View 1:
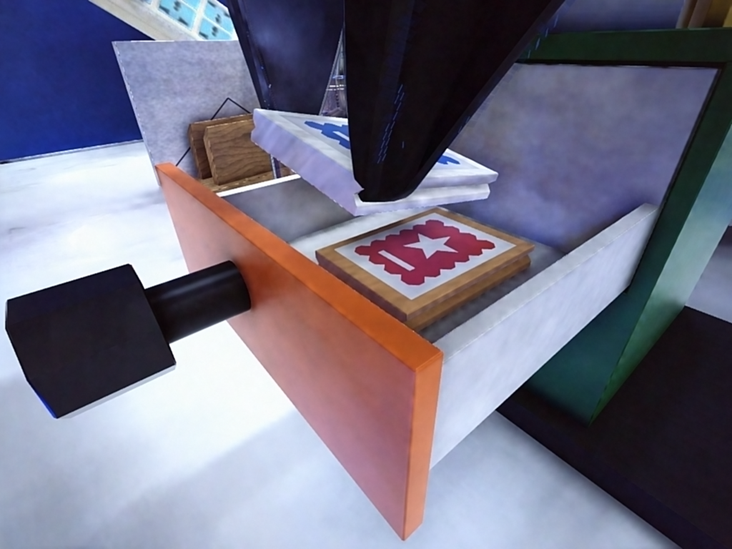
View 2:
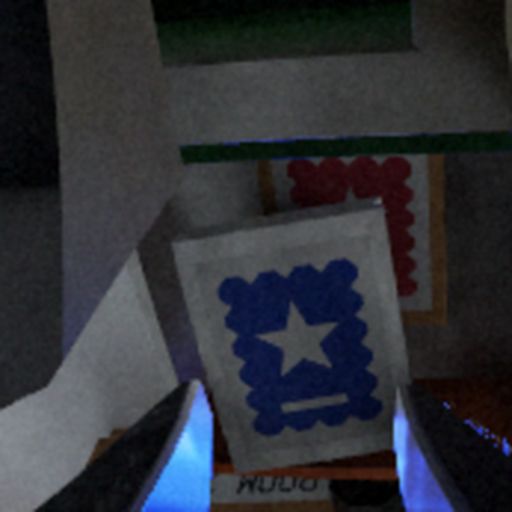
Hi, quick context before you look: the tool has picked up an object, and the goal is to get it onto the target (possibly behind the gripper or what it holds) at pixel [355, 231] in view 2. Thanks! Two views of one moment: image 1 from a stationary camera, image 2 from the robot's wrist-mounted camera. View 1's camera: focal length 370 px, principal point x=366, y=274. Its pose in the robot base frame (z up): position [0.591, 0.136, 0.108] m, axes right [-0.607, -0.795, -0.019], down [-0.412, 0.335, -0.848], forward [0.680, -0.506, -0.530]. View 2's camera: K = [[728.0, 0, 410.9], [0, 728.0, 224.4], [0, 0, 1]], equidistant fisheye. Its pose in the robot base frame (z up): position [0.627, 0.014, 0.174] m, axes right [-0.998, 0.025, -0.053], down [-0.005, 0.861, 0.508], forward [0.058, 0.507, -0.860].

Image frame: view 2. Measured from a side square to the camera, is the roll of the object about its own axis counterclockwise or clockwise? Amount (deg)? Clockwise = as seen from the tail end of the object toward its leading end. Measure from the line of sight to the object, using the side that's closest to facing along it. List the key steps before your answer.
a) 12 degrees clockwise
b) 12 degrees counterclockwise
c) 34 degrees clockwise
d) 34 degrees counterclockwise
Across its leading end, its midline runs from x=208, y=351 to x=399, y=319
Square to the camera, that would run from x=205, y=332 to x=400, y=337
So it's rolled about 12° counterclockwise
=> b

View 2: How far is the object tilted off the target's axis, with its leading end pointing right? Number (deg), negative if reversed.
-7

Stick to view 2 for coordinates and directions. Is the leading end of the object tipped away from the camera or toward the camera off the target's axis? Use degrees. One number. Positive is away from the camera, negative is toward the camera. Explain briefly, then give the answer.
If it were straight, the object would be seen about 41° from end-on
It's seen about 26° from end-on
Its tail end leans 41 - 26 = 15° toward the camera, so its leading end points away from the camera
=> 15

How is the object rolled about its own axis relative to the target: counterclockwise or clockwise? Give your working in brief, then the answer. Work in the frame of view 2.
Across its leading end, its midline runs from x=208, y=351 to x=399, y=319
Matched to the target, that would run from x=206, y=342 to x=400, y=328
So it's rolled about 6° counterclockwise
=> counterclockwise

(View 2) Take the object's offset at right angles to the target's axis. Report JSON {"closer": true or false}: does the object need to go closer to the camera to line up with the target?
{"closer": true}

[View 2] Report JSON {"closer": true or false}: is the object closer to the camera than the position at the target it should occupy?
{"closer": false}

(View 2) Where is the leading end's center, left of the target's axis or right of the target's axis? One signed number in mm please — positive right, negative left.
-4.2
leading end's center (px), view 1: x=377, y=172
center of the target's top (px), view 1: x=425, y=247
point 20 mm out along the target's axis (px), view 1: x=432, y=161
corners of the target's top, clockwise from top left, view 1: x=314, y=250, x=438, y=206, x=537, y=245, x=405, y=315
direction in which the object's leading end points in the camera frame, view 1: [-0.27, 0.81, 0.52]
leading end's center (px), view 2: x=302, y=335
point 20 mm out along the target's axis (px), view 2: x=339, y=300
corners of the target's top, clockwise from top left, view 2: x=251, y=120, x=446, y=118, x=447, y=327, x=281, y=324
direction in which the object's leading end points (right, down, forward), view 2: [-0.13, -0.30, 0.95]
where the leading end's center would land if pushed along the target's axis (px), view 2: x=320, y=272
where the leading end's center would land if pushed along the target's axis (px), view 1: x=378, y=248

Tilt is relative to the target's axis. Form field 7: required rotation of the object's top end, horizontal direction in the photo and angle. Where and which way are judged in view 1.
Left, 17°

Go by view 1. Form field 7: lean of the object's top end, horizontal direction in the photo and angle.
Right, 17°
